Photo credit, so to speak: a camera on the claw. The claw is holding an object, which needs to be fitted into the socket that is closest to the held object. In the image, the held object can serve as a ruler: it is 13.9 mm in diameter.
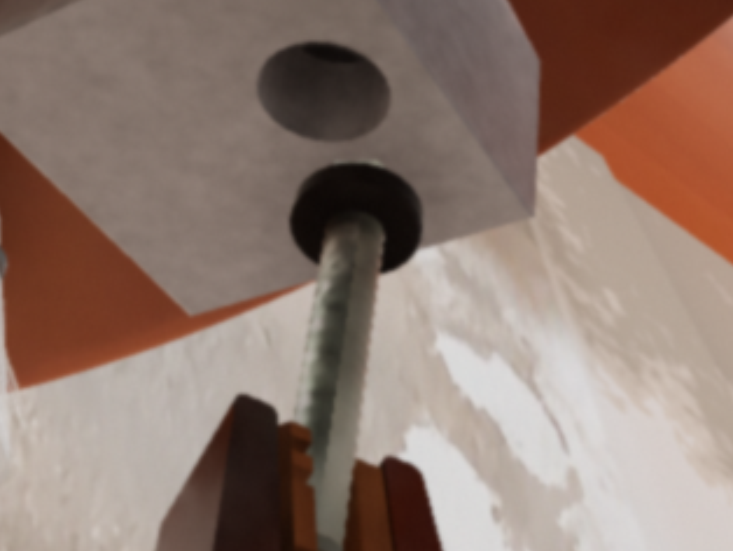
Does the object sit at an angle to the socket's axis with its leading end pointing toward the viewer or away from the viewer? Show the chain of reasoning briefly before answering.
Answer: If it were straight, the object would be seen about 48° from end-on
It's seen about 42° from end-on
Its rear end leans 48 - 42 = 6° toward the viewer, so its leading end points away from the viewer
Answer: Away
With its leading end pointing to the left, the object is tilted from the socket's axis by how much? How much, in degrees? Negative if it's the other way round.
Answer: 0
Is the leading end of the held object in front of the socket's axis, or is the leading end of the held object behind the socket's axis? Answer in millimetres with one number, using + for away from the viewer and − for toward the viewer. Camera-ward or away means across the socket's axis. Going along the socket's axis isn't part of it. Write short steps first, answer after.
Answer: Leading end at [361, 187], socket at [323, 93]
Gap along the axis ≈ 11.5 mm
Pushed straight in, it lands at [372, 113]
Its miss has a component of 11.2 px away from the viewer
Scale that way ≈ 6.36 px/mm
Offset = 11.2 / 6.36 = 1.8 mm
Answer: +1.8
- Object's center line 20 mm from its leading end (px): [341, 325]
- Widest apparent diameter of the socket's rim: 136 px
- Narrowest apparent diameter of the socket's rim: 98 px
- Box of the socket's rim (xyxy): [256, 41, 390, 141]
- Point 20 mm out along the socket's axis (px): [297, 227]
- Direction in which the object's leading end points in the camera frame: [0.12, -0.67, 0.73]
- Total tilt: 6°
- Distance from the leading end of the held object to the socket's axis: 6.1 mm
